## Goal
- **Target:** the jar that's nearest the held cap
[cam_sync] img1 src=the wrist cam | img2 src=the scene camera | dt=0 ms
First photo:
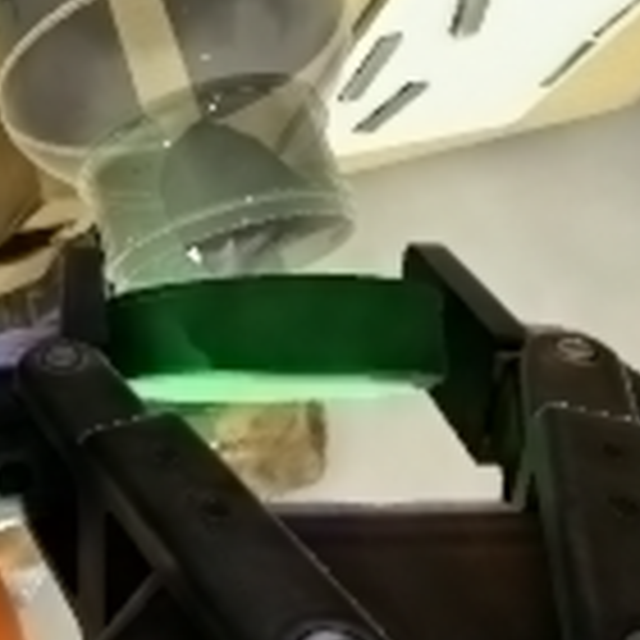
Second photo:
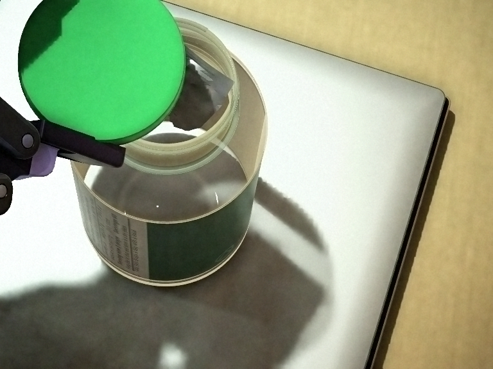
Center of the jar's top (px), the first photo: (237, 264)
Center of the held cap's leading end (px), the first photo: (261, 308)
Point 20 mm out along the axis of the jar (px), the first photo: (268, 358)
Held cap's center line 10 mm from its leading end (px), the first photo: (265, 366)
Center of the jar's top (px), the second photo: (166, 80)
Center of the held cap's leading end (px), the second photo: (102, 64)
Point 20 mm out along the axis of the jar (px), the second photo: (166, 59)
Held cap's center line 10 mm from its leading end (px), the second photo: (102, 60)
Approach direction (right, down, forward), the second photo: [-0.06, 0.30, 0.95]
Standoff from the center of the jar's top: 15 mm
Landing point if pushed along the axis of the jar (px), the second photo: (103, 79)
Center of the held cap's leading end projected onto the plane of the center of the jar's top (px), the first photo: (235, 231)

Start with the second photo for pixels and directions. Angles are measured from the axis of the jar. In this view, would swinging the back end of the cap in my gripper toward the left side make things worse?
No

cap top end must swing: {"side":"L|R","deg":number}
{"side":"L","deg":1.8}

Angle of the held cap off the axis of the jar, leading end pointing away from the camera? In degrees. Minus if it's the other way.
14.0

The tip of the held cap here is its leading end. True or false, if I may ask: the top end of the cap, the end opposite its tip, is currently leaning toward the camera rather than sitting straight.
True
